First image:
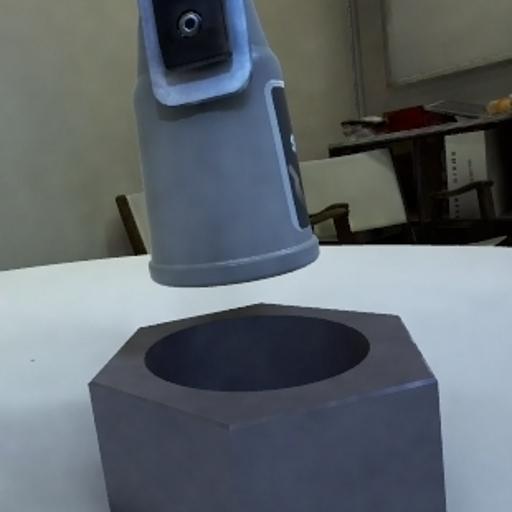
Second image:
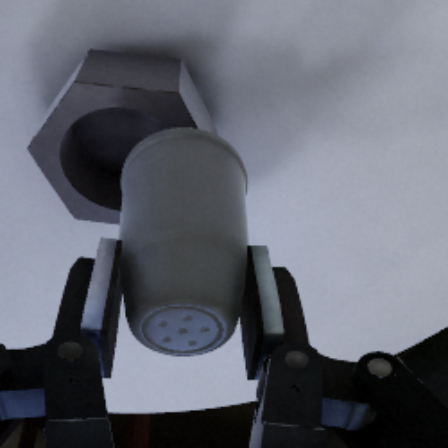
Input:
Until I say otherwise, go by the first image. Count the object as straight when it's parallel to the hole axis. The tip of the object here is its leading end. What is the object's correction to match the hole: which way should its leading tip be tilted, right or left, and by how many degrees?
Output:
Left, 2 degrees
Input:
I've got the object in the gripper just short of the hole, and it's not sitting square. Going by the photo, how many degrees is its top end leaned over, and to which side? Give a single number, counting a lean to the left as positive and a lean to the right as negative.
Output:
2°
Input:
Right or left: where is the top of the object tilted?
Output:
left
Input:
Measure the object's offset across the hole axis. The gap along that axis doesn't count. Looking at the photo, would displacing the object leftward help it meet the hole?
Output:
No
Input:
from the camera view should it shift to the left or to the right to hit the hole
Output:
to the right
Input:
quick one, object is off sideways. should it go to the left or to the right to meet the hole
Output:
to the right
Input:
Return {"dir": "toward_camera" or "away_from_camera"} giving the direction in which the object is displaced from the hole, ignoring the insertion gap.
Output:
{"dir": "away_from_camera"}
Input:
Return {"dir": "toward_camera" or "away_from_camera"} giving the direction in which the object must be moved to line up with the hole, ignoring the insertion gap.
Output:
{"dir": "toward_camera"}
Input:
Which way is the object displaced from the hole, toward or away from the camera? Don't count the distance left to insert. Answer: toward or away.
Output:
away
